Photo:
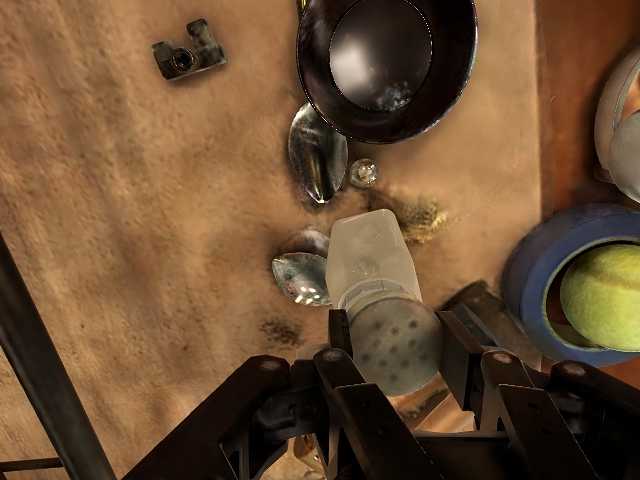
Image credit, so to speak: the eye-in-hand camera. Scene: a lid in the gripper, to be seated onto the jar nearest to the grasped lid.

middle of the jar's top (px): (379, 323)
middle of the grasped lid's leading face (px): (386, 335)
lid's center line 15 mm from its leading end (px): (393, 347)
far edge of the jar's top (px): (385, 356)
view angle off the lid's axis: 21°
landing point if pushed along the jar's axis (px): (384, 326)
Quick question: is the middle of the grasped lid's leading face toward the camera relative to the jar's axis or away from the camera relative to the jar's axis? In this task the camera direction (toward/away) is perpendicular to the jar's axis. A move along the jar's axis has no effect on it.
away
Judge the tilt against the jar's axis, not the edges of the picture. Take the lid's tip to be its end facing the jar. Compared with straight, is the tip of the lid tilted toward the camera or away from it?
The tip is tilted 15° away from the camera.
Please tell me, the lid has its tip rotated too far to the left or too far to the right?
Too far to the left.
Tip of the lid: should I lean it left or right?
Right.
